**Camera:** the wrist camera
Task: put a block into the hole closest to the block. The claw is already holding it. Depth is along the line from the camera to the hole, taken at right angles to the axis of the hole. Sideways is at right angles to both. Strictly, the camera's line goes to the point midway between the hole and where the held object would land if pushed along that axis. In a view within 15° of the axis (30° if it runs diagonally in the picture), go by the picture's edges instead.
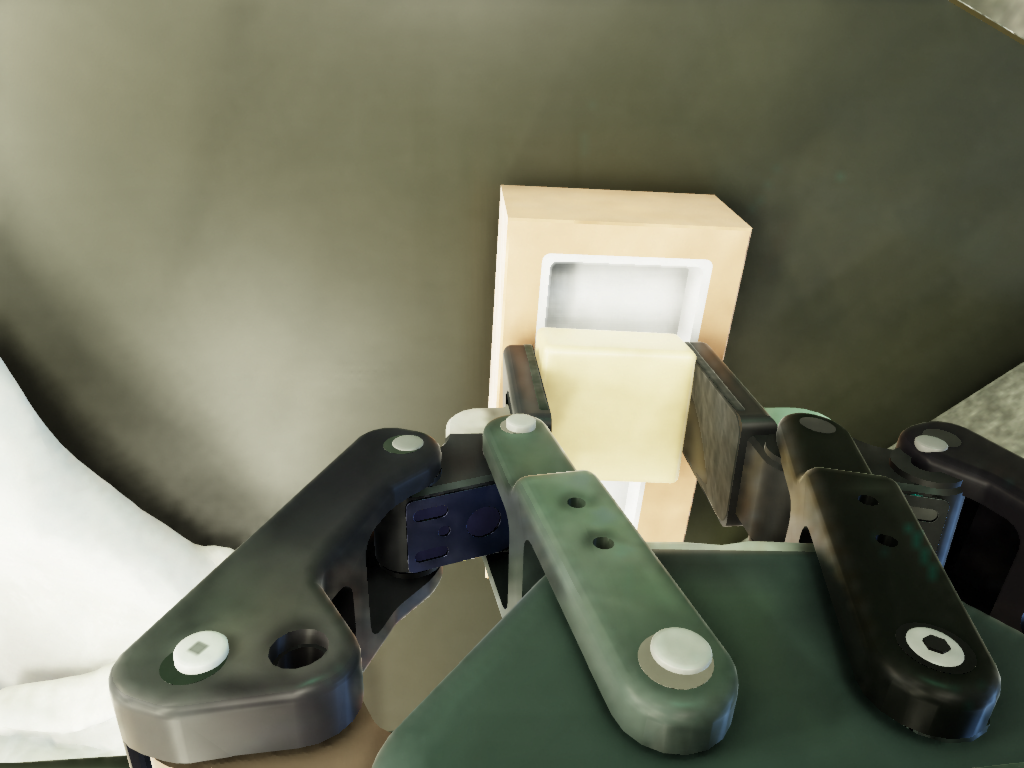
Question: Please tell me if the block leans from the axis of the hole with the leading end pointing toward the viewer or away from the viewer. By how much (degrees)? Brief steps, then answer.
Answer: If it were straight, the block would be seen about 31° from end-on
It's seen about 23° from end-on
Its rear end leans 31 - 23 = 8° toward the viewer, so its leading end points away from the viewer
=> away, 8 degrees
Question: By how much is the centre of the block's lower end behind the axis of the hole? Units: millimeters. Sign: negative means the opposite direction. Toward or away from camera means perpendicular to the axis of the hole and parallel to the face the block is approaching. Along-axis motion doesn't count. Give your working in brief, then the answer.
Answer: Leading end at (601, 392), hole at (618, 331)
Gap along the axis ≈ 2.7 mm
Pushed straight in, it lands at (599, 386)
Its miss has a component of 44.6 px away from the viewer
Scale that way ≈ 3.85 px/mm
Offset = 44.6 / 3.85 = 11.6 mm
=> 11.6
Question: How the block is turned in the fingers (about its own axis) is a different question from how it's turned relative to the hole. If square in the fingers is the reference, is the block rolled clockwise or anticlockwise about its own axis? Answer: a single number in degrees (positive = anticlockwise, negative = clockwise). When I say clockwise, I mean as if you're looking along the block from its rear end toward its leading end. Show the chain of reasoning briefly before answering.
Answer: Across its leading end, its midline runs from (531, 389) to (669, 395)
Square in the fingers, that would run from (531, 391) to (670, 393)
So it's rolled about 2° clockwise
=> -2
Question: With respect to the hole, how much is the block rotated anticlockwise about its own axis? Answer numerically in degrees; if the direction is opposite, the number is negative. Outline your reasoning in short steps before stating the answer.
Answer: Across its leading end, its midline runs from (531, 389) to (669, 395)
Matched to the hole, that would run from (531, 390) to (669, 394)
So it's rolled about 1° clockwise
=> -1
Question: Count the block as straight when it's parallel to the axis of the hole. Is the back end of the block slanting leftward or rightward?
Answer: It slants rightward.
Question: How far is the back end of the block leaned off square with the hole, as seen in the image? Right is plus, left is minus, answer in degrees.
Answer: 3°
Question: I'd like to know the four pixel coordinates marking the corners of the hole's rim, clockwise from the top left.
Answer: (550, 261), (704, 267), (679, 393), (538, 390)
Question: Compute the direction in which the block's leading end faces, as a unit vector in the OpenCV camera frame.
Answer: [-0.06, -0.34, 0.94]
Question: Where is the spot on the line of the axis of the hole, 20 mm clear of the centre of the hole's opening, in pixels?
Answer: (637, 372)
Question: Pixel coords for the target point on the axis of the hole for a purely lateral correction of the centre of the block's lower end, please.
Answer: (620, 336)
